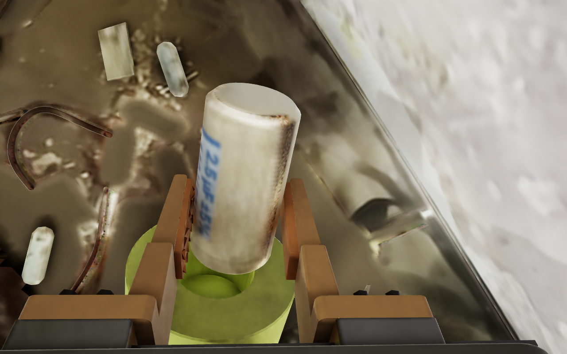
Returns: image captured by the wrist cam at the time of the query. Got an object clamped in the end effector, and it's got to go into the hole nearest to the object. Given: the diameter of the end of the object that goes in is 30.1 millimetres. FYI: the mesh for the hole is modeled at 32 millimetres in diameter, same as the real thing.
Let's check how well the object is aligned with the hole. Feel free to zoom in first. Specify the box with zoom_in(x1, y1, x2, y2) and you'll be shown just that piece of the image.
zoom_in(60, 24, 390, 354)
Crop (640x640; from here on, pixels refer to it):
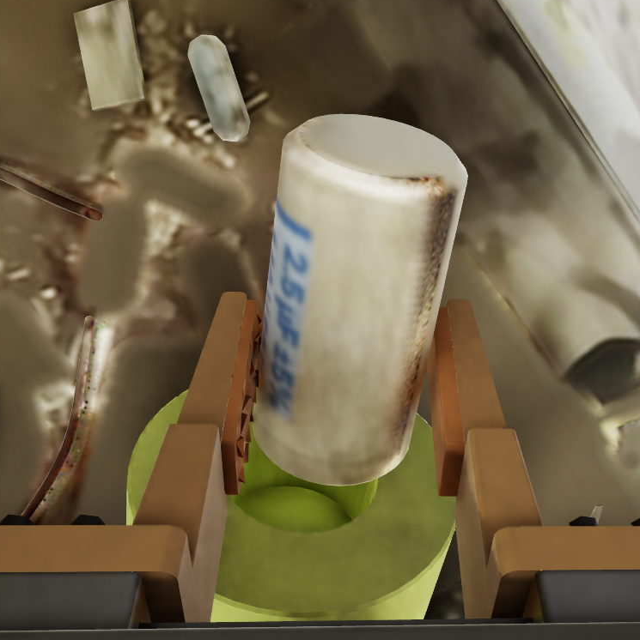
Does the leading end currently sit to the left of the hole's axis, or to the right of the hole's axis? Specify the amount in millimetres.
4.4 mm right
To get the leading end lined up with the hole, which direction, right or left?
Left
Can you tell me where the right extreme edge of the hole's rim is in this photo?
(377, 482)
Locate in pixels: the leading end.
(331, 432)
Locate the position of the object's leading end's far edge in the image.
(339, 384)
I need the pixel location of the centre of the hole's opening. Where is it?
(301, 469)
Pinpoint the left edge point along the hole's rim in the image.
(223, 456)
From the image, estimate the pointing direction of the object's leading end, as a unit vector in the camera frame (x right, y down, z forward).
[-0.21, 0.84, 0.50]
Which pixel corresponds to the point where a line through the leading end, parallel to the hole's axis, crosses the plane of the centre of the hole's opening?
(318, 493)
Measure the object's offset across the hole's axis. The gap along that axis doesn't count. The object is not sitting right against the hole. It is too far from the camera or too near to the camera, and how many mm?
Too near to the camera, by 5.6 mm.
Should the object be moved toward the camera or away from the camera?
away from the camera
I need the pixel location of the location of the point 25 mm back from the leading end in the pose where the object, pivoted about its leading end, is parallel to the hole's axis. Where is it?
(352, 329)
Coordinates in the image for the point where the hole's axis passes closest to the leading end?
(312, 408)
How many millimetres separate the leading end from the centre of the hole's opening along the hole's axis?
17.4 mm
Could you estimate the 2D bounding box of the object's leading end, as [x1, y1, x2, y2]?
[251, 383, 408, 490]
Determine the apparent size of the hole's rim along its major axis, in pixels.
156
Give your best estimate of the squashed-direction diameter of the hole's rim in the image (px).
115
